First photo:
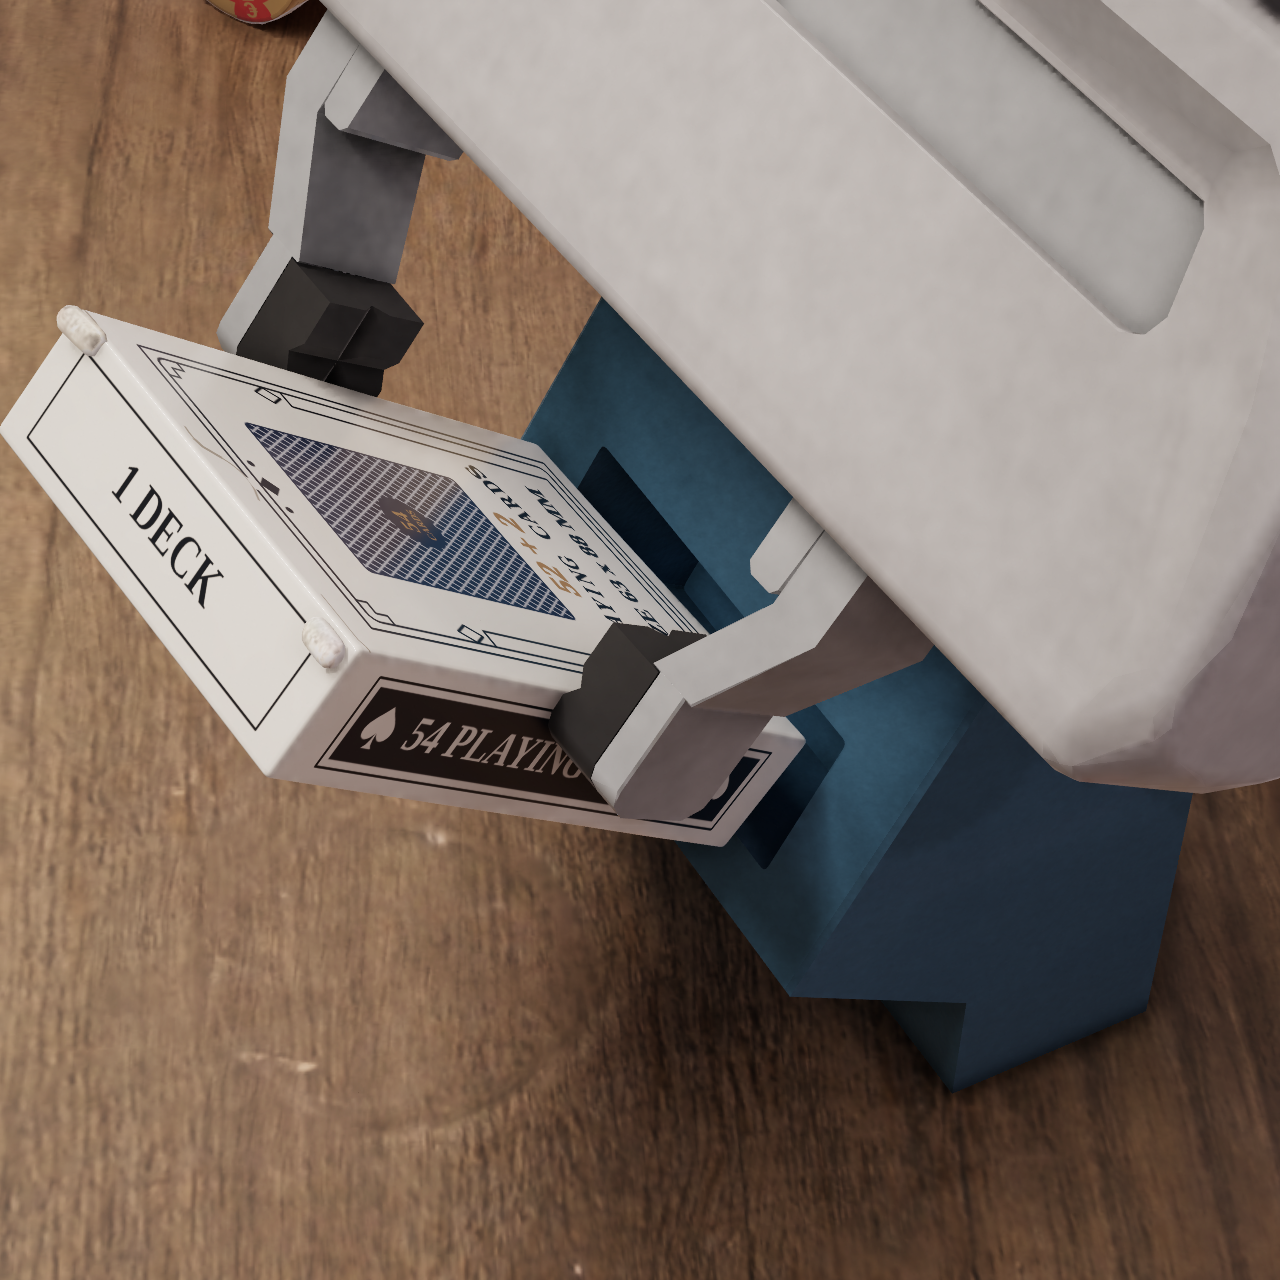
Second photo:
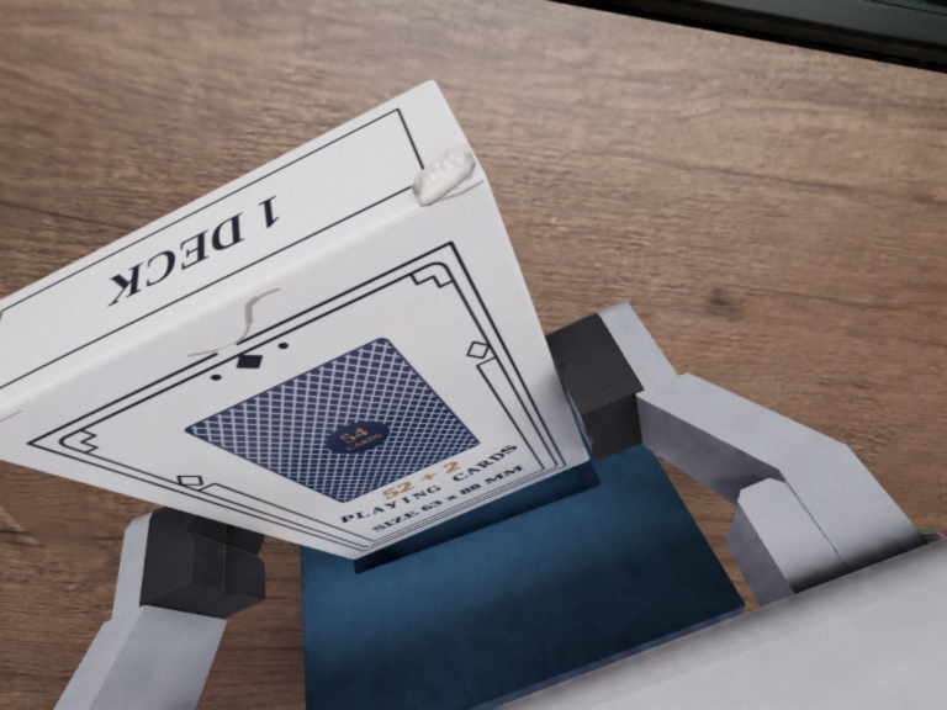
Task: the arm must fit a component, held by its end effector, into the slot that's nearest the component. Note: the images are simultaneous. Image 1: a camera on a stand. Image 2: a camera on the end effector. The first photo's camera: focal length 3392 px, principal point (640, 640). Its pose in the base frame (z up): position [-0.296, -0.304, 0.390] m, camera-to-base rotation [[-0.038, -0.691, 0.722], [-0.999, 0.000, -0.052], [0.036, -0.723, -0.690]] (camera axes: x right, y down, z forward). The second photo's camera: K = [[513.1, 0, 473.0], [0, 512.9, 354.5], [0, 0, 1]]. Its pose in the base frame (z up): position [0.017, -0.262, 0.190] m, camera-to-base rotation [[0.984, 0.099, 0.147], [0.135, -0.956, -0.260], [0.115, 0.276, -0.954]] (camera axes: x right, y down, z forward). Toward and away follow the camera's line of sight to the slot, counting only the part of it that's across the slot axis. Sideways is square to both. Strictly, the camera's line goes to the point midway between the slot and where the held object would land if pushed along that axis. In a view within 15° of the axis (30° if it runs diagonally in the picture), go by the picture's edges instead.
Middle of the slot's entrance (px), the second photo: (467, 492)
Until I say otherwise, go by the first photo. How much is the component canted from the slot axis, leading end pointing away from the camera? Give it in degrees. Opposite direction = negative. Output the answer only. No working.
11
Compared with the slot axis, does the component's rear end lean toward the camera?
Yes
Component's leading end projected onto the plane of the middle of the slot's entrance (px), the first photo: (684, 647)
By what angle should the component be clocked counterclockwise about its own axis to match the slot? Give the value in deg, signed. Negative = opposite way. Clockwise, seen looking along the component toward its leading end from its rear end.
0
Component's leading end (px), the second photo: (458, 476)
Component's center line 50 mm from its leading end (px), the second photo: (364, 398)
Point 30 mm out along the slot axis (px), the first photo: (514, 628)
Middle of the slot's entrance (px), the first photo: (681, 650)
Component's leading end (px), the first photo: (629, 640)
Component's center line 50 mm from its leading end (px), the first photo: (391, 585)
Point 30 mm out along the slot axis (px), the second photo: (437, 433)
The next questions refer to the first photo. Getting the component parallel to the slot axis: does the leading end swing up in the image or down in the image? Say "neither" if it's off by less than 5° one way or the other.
neither
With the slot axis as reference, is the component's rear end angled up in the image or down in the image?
Up
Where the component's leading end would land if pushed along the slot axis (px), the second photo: (467, 494)
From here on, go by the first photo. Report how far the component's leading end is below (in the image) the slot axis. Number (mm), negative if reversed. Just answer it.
-0.4
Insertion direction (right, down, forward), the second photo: [0.22, 0.64, 0.74]
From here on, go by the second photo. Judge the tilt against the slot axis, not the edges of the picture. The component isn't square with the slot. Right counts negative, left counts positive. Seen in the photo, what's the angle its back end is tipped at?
9°
